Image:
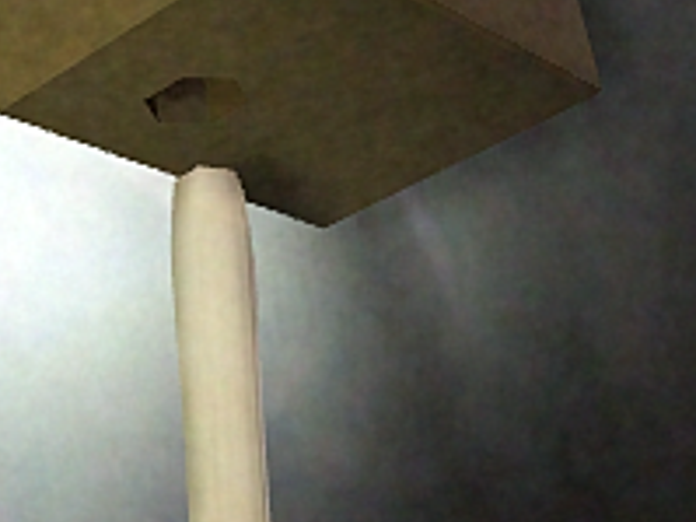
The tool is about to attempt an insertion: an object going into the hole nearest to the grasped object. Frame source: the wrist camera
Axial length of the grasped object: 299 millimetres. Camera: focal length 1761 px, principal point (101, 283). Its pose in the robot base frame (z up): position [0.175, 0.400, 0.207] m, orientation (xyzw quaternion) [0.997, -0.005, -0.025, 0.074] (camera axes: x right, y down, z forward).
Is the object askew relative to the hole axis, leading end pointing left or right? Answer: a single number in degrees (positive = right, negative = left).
5
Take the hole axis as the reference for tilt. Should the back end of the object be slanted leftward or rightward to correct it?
It should be slanted rightward.
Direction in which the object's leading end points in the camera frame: [-0.02, -0.83, 0.55]
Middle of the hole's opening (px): (196, 101)
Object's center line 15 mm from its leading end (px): (217, 326)
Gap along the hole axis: 7.1 mm
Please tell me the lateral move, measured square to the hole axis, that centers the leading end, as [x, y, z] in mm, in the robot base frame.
[0.1, -0.1, -0.2]
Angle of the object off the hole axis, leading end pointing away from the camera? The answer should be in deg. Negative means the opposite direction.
11
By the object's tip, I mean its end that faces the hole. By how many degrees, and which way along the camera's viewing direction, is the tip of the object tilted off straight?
11° away from the camera
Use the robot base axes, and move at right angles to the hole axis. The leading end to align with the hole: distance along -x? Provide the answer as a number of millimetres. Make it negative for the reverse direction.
-0.1
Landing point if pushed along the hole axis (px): (195, 100)
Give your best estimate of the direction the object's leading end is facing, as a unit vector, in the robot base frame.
[-0.04, 0.74, -0.67]
